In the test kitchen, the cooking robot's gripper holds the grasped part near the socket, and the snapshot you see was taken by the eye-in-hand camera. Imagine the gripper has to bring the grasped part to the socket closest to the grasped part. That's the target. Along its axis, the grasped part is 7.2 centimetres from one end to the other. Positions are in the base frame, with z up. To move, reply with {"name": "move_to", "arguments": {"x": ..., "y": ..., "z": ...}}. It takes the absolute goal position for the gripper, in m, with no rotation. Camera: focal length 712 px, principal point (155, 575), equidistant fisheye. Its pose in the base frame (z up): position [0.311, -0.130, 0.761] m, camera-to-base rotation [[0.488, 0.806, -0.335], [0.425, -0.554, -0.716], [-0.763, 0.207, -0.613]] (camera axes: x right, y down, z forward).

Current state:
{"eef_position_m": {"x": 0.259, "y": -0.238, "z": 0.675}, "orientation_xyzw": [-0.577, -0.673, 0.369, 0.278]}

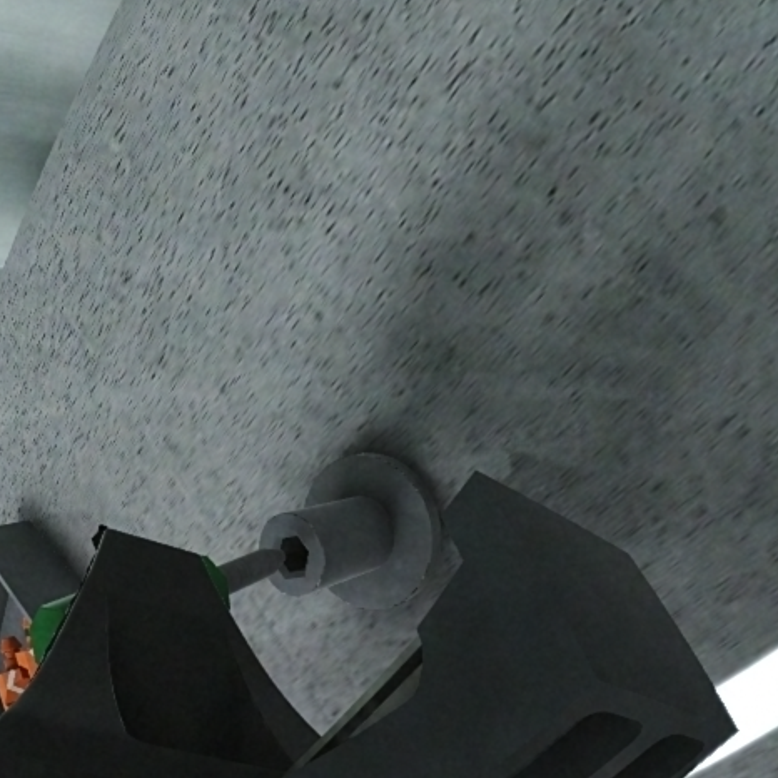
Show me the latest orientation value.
[-0.577, -0.673, 0.369, 0.278]
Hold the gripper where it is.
{"name": "move_to", "arguments": {"x": 0.259, "y": -0.238, "z": 0.675}}
